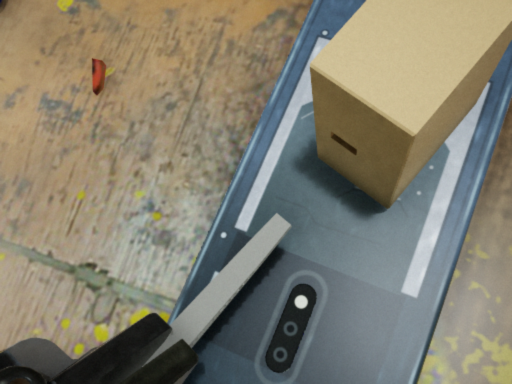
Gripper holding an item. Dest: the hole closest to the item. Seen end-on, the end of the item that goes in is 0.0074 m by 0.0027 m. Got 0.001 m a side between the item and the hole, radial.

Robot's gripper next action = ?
Tilt the item's tail end 2° towards the camera, pivoting on its leading end. Turn it 4° clockwise, as seen from its tail end. Move the item 1.4 mm left and 1.9 mm towards the camera. Then push it straight in.
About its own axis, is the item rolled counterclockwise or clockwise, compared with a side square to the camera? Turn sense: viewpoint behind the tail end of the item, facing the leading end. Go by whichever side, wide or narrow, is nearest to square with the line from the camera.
Counterclockwise
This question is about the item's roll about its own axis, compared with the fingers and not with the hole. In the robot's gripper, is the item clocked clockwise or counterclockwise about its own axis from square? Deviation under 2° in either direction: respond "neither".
Counterclockwise
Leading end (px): (284, 219)
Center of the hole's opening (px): (343, 143)
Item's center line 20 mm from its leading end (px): (237, 272)
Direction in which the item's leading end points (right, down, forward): [0.66, -0.74, 0.09]
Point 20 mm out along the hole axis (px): (299, 194)
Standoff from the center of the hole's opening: 28.0 mm
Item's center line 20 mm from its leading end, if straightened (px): (238, 273)
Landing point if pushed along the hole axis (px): (345, 148)
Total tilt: 3°
